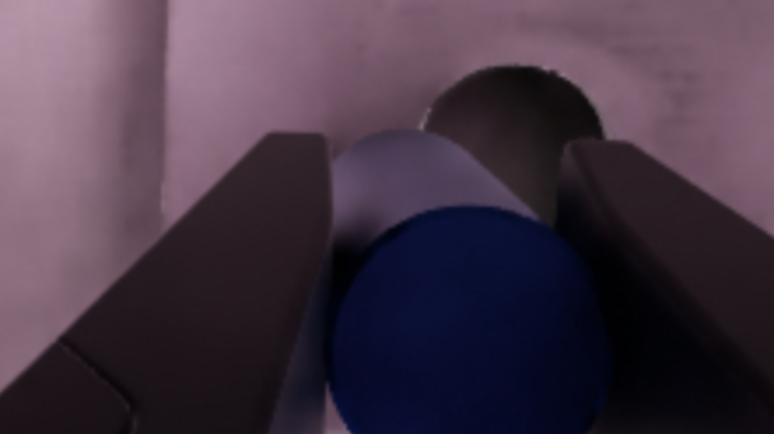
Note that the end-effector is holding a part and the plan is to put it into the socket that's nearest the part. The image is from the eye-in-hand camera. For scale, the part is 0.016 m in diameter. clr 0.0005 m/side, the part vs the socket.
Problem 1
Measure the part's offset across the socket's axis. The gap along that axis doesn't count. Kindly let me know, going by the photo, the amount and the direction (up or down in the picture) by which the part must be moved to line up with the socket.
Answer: Up, 4.7 mm
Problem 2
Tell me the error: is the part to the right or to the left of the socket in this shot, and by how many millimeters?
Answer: To the left, 9.3 millimeters
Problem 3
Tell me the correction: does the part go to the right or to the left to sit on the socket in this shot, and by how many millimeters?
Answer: To the right, 9.3 millimeters
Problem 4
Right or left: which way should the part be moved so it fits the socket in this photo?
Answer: right
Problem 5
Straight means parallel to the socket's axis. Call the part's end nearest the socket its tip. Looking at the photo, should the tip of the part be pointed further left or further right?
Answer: It should be pointed further right.
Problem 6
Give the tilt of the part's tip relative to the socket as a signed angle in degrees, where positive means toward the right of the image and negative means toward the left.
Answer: -6.8°
